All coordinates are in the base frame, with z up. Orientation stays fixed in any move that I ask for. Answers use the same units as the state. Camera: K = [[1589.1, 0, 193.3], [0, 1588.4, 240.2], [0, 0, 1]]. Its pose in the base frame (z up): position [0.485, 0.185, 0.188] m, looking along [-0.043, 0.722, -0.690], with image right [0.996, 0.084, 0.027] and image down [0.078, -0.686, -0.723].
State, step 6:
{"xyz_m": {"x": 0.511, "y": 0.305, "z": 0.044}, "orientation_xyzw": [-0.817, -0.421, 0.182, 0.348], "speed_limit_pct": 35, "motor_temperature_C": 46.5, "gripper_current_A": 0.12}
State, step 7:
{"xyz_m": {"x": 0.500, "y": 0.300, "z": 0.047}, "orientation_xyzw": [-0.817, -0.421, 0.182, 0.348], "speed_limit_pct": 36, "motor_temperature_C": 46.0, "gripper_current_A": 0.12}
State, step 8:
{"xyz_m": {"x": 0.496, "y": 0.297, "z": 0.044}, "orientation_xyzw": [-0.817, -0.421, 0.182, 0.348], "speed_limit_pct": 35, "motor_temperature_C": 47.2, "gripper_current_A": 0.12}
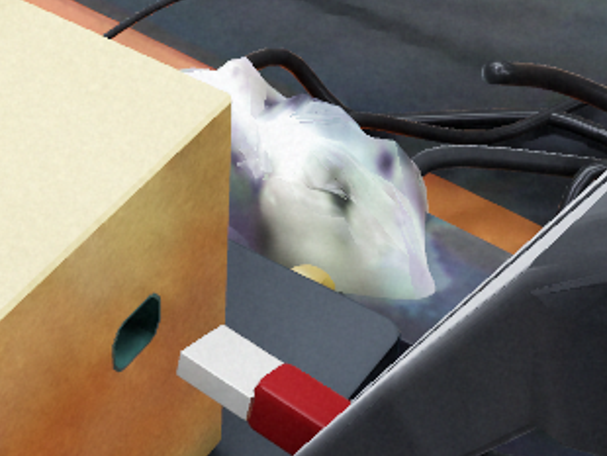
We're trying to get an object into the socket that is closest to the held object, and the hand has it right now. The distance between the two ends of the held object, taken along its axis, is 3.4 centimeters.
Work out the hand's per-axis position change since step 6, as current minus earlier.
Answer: {"x": -0.015, "y": -0.008, "z": 0.000}

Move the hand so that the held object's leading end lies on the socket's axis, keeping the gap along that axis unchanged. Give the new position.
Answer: {"x": 0.496, "y": 0.298, "z": 0.040}

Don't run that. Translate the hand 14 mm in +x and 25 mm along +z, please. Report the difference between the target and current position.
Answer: {"x": 0.014, "y": 0.000, "z": 0.025}
